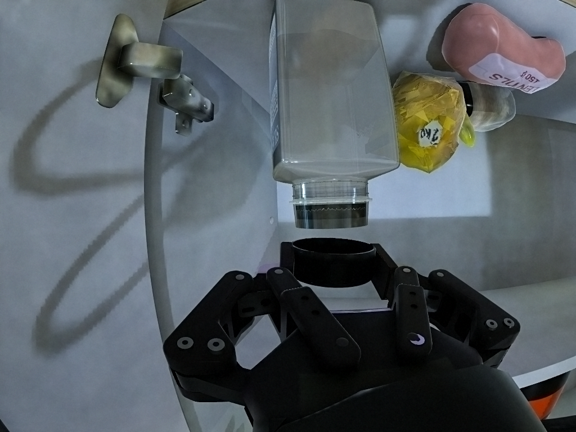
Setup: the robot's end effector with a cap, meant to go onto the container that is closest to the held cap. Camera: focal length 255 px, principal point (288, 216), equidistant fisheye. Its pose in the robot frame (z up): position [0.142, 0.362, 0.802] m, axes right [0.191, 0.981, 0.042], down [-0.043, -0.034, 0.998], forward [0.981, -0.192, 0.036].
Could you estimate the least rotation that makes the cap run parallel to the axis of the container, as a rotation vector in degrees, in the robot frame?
[-5, -2, 0]
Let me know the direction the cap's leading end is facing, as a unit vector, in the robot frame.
[-0.03, 0.08, -1.00]
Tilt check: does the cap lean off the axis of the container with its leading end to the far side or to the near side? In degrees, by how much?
2° to the near side
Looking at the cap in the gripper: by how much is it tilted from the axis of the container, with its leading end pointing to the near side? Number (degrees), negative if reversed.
+2
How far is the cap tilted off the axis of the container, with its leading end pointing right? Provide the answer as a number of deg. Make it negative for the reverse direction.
+5
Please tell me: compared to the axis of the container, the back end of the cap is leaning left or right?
Left
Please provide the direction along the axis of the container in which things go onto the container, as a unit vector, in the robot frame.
[0.00, 0.00, -1.00]
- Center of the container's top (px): (331, 225)
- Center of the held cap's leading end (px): (333, 244)
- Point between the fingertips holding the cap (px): (330, 254)
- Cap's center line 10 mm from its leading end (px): (332, 259)
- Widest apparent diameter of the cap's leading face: 86 px
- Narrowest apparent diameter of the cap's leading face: 17 px
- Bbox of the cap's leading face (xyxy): [290, 237, 376, 254]
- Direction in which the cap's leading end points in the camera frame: [0.03, -1.00, -0.08]
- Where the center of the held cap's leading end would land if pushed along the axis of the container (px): (332, 227)
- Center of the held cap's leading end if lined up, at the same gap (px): (332, 242)
